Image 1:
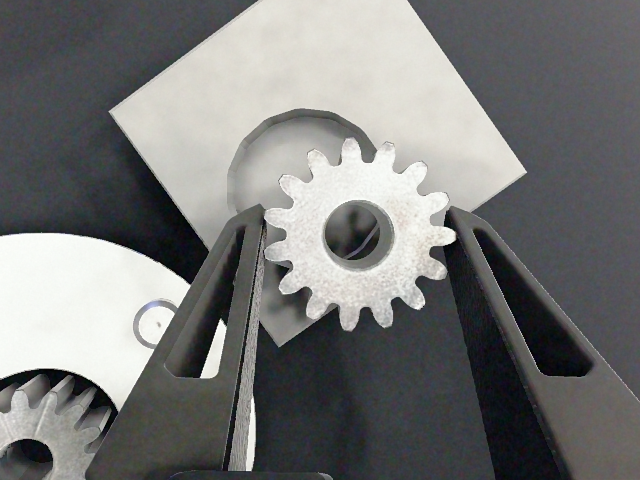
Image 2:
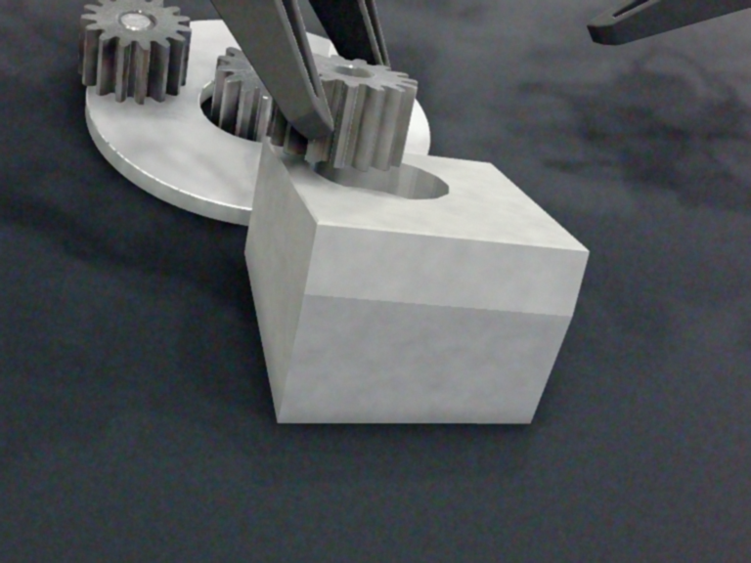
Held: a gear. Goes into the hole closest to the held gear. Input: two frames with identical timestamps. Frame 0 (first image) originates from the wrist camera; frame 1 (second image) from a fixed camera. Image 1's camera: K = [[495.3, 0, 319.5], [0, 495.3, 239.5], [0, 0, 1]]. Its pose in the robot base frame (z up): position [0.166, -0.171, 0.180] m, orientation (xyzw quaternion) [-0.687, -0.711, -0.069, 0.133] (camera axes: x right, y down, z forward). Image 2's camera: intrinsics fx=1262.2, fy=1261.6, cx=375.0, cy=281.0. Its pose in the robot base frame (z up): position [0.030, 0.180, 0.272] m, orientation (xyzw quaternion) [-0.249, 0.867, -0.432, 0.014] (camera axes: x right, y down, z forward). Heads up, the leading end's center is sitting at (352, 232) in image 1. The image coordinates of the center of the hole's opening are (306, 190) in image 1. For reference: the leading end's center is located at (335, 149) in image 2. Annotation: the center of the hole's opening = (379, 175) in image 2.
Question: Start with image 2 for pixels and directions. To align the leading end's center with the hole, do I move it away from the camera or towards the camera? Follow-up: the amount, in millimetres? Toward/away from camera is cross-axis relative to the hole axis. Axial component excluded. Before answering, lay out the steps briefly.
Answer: Leading end at (335, 149), hole at (379, 175)
Gap along the axis ≈ 7.6 mm
Pushed straight in, it lands at (331, 172)
Its miss has a component of 6.7 px towards the camera
Scale that way ≈ 0.84 px/mm
Offset = 6.7 / 0.84 = 8.0 mm
=> 8.0 mm away
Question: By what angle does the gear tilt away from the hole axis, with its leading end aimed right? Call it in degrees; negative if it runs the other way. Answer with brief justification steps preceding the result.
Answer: Leading end at (335, 149)
20 mm back along its center line: (347, 86)
If it were straight, that would be at (347, 86)
The difference has a component of 0.1 px right
At about 3.29 px/mm, that's 0.1 / 3.29 = 0.0 mm
Its rear end leans asin(0.0 / 20) = 0° that way
=> 0
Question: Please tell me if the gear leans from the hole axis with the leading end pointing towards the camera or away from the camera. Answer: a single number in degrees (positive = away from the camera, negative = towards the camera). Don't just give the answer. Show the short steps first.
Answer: Leading end at (335, 149)
20 mm back along its center line: (347, 86)
If it were straight, that would be at (347, 86)
The difference has a component of 0.2 px towards the camera
At about 0.66 px/mm, that's 0.2 / 0.66 = 0.3 mm
Its rear end leans asin(0.3 / 20) = 1° that way, so its leading end points away from the camera
=> 1
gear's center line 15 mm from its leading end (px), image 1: (355, 234)
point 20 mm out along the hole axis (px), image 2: (391, 114)
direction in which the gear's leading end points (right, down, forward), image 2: [-0.19, 0.92, 0.35]
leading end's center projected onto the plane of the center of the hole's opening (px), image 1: (350, 231)
